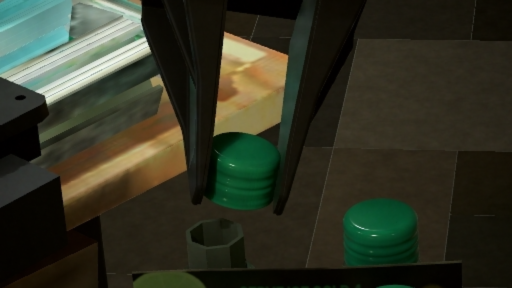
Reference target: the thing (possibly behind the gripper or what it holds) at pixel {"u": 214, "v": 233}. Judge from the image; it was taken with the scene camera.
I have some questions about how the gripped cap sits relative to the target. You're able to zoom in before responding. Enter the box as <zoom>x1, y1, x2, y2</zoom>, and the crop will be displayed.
<zoom>170, 98, 360, 288</zoom>
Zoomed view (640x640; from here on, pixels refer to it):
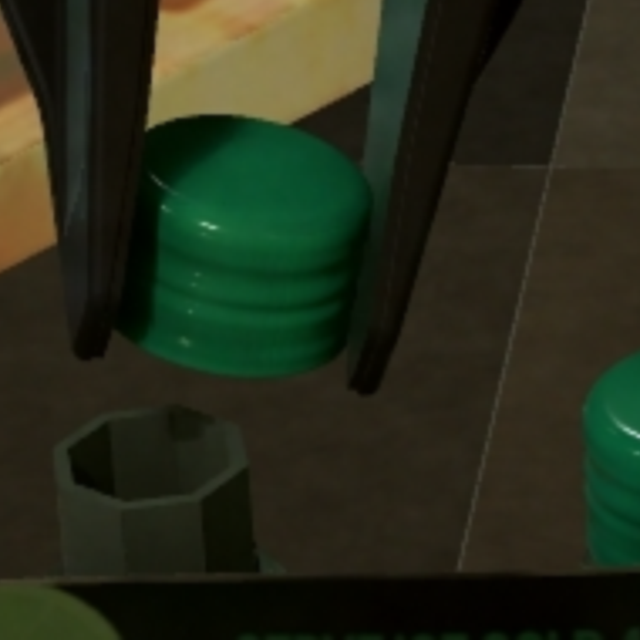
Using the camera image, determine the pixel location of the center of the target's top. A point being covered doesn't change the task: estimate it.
[150, 456]
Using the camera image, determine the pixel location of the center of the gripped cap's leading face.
[222, 313]
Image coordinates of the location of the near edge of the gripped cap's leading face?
[228, 378]
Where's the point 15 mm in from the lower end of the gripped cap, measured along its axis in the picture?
[248, 181]
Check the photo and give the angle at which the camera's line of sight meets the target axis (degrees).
59 degrees
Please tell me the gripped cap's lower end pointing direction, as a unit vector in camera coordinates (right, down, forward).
[-0.17, 0.88, 0.45]
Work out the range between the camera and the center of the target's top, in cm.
69.3 cm
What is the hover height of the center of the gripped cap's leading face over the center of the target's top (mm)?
15.8 mm
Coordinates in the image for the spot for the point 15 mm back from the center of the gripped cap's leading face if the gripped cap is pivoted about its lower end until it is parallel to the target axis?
[212, 181]
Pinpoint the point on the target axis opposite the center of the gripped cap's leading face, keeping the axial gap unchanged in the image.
[138, 319]
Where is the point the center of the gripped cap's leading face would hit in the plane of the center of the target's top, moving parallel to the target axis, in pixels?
[232, 450]
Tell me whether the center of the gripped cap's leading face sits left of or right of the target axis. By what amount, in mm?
Right, 8.3 mm
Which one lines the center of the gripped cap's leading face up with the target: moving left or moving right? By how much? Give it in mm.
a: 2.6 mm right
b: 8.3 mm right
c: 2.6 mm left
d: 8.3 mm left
d
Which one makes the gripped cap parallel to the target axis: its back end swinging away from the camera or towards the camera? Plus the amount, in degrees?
Towards, 1 degree
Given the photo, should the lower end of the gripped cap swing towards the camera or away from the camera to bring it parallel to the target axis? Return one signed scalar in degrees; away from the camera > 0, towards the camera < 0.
1
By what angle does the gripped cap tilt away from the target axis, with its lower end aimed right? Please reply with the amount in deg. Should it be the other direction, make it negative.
-14
